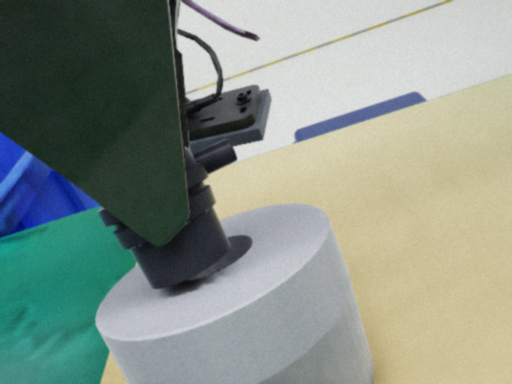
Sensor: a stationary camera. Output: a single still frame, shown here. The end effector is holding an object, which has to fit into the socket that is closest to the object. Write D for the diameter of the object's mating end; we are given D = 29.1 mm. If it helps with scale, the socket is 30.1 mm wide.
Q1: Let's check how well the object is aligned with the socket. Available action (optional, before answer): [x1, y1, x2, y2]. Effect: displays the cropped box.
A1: [0, 144, 240, 384]
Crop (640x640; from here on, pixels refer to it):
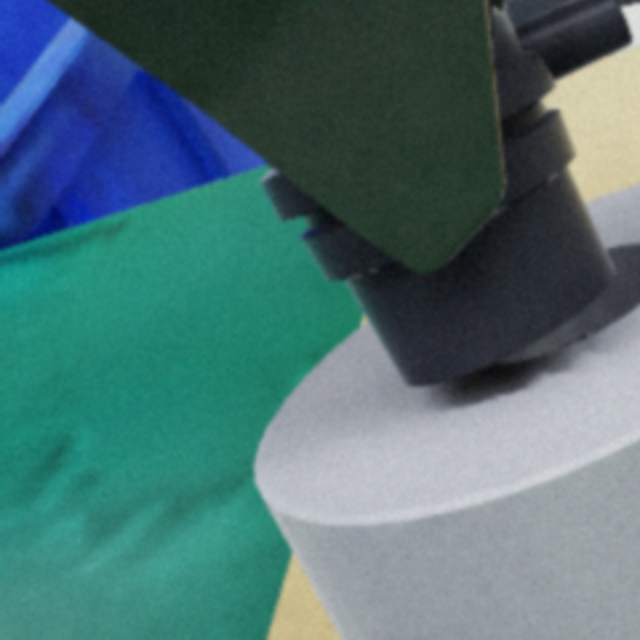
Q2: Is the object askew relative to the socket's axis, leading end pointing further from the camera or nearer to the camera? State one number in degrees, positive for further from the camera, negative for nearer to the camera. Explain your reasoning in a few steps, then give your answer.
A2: If it were straight, the object would be seen about 71° from end-on
It's seen about 77° from end-on
Its tail end leans 77 - 71 = 6° further from the camera, so its leading end points nearer to the camera
Answer: -6
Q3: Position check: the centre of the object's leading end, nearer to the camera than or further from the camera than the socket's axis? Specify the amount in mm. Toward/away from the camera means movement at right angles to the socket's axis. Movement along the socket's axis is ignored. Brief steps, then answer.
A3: Leading end at (510, 321), socket at (567, 299)
Gap along the axis ≈ 3.5 mm
Pushed straight in, it lands at (521, 345)
Its miss has a component of 22.0 px nearer to the camera
Scale that way ≈ 2.7 px/mm
Offset = 22.0 / 2.7 = 8.1 mm
Answer: nearer, 8.1 mm
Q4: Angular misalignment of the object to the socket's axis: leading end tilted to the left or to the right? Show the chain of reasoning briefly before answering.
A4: Leading end at (510, 321)
10 mm back along its center line: (473, 249)
If it were straight, that would be at (477, 249)
The difference has a component of 3.4 px to the left
At about 8.48 px/mm, that's 3.4 / 8.48 = 0.4 mm
Its tail end leans asin(0.4 / 10) = 2° that way, so its leading end points to the right
Answer: right
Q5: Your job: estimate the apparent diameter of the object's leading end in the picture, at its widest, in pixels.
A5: 240 px
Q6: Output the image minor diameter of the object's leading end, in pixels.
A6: 55 px
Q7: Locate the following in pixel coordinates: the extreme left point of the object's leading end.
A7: (402, 378)
